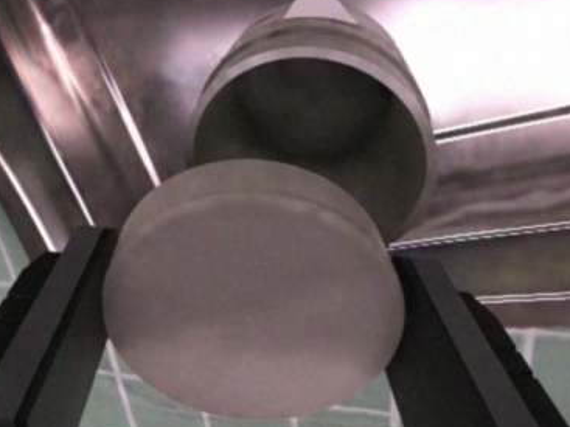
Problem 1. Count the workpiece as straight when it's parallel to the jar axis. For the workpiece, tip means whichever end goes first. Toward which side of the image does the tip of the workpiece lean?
Left
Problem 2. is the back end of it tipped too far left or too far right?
right
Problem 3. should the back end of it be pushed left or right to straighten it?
left
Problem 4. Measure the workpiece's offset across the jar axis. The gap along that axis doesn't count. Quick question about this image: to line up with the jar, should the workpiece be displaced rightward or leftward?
It should be displaced rightward.
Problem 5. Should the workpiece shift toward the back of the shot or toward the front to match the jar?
Toward the front
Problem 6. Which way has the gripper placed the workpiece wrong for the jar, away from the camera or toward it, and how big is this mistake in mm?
Away from the camera, 24 mm.
